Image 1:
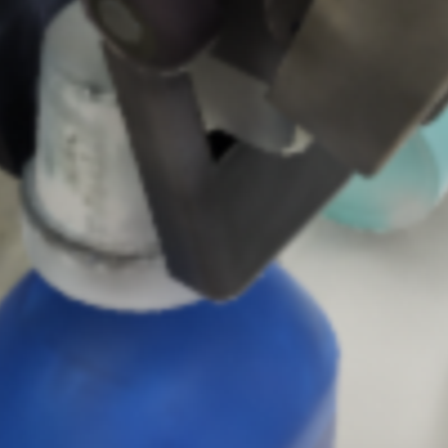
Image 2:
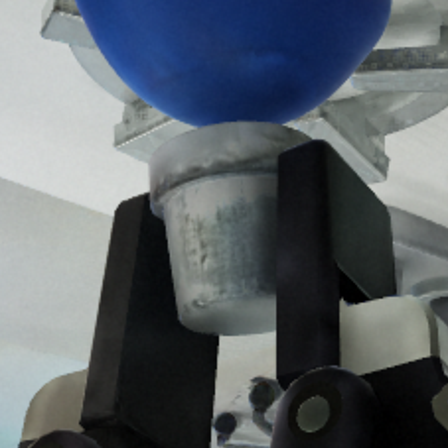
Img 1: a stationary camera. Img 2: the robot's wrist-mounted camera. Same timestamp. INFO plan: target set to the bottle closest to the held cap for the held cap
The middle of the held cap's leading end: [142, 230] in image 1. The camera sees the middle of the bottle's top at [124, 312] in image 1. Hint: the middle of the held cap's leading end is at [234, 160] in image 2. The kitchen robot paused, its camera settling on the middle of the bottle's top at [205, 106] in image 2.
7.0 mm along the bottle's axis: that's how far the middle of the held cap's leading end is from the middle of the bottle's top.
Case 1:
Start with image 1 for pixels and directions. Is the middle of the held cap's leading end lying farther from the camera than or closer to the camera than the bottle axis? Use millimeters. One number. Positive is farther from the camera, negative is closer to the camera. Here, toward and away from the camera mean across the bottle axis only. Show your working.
Image 1: leading end at [142, 230], bottle at [124, 312]
Image 2: leading end at [234, 160], bottle at [205, 106]
Let g be the gap along the axis, d the offset away from image 1's camera, and s the offset to the right in image 1
s ≈ 1.7 mm
In image 1 it looks 8.7 mm out along the axis: 0.61 g + 0.79 d - 0.01 s = 8.7
In image 2 it looks 7.5 mm out along the axis: 0.87 g + 0.1 d + 0.48 s = 7.5
Solving: g = 7.0 mm, d = 5.6 mm
Answer: 5.6

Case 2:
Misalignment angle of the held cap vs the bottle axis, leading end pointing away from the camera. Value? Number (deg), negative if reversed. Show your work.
If it were straight, the held cap would be seen about 40° from end-on
It's seen about 49° from end-on
Its rear end leans 49 - 40 = 9° farther from the camera, so its leading end points closer to the camera
Answer: -9
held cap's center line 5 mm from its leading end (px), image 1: [142, 193]
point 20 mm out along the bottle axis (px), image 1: [127, 187]
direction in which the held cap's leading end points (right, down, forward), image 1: [0.12, 0.63, 0.77]
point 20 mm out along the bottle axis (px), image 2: [192, 230]
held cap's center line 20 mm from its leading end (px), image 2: [245, 288]
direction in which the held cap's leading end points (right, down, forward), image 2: [-0.07, -0.85, 0.53]
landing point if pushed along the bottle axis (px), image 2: [237, 119]
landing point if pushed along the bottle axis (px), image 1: [141, 272]
